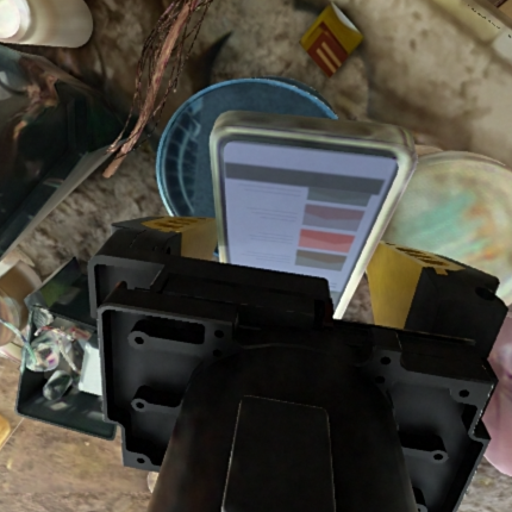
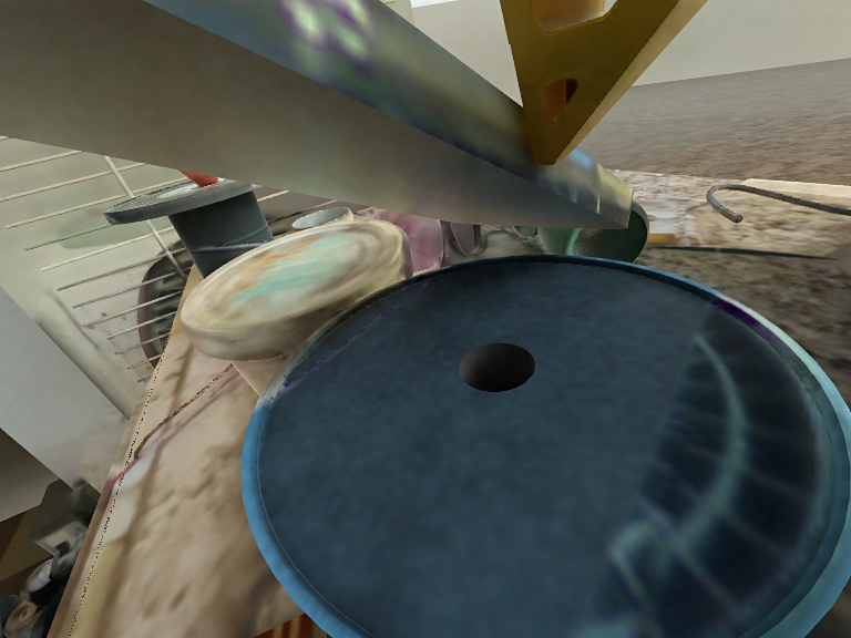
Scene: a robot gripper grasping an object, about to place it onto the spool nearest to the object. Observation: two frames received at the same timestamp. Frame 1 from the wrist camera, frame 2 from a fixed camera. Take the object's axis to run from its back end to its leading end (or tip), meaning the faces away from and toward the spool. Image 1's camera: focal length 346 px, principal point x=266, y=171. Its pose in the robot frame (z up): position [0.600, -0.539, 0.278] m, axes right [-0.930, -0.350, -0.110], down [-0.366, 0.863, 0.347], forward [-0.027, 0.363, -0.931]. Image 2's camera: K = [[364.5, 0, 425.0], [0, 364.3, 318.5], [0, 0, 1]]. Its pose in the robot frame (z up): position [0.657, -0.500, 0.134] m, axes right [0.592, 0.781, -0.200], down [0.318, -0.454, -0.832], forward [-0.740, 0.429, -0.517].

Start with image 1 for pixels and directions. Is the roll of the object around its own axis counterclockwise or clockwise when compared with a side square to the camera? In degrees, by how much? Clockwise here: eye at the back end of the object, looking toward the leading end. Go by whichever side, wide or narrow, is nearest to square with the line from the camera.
clockwise, 2°

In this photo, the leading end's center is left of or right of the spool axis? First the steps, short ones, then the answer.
Leading end at x=291, y=237, spool at x=254, y=179
Gap along the axis ≈ 40.4 mm
Pushed straight on, it lands at x=294, y=205
Its miss has a component of 44.7 px right
Scale that way ≈ 1.51 px/mm
Offset = 44.7 / 1.51 = 29.6 mm
Answer: right

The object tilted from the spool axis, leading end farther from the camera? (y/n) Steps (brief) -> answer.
If it were straight, the object would be seen about 31° from end-on
It's seen about 58° from end-on
Its back end leans 58 - 31 = 27° farther from the camera, so its leading end points closer to the camera
Answer: no

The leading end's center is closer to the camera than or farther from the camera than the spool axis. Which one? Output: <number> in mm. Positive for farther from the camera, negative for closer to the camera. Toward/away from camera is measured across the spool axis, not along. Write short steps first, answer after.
Image 1: leading end at x=291, y=237, spool at x=254, y=179
Image 2: leading end at x=415, y=196, spool at x=494, y=364
Let g be the gap along the axis, d the offset away from image 1's camera, and s the offset to the right in image 1
s ≈ 29.5 mm
In image 1 it looks 22.5 mm out along the axis: 0.4 g + 0.91 d - 0.15 s = 22.5
In image 2 it looks 48.8 mm out along the axis: 0.77 g + 0.5 d + 0.4 s = 48.8
Solving: g = 40.4 mm, d = 11.8 mm
Answer: 11.8
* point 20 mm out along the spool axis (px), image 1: x=249, y=192
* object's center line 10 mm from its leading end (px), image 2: x=418, y=158
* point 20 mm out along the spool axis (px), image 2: x=486, y=300
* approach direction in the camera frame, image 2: [0.20, 0.83, 0.52]
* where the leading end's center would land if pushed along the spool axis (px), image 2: x=441, y=316

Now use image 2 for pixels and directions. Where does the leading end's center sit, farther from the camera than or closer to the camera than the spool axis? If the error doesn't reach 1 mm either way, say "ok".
farther

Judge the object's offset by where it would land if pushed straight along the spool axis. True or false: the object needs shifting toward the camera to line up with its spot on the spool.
True
